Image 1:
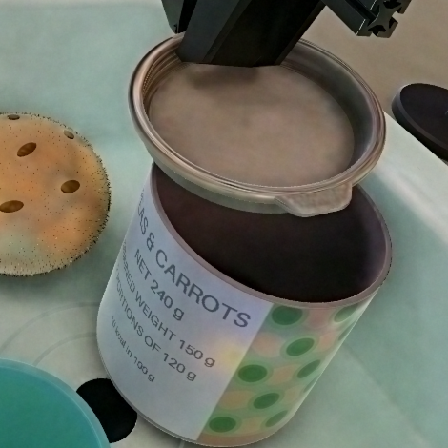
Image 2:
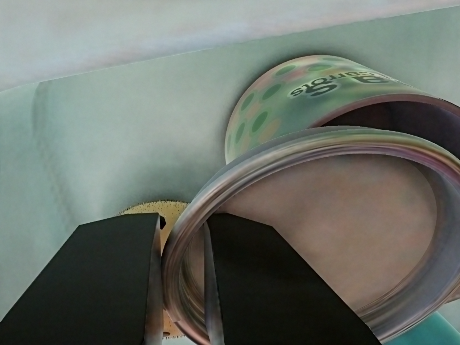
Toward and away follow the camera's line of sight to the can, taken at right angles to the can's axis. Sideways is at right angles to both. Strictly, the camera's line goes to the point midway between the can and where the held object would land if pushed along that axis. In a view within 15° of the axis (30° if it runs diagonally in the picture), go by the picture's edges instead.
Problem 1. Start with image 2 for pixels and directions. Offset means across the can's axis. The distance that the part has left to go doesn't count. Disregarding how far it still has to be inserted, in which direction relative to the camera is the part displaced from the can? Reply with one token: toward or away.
toward
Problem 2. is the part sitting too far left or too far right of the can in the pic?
too far left
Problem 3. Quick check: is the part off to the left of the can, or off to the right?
It's off to the left.
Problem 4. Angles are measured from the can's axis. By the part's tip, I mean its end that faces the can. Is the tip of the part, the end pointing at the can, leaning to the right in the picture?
Yes
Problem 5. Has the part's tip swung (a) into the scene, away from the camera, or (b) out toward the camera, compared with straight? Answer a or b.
b
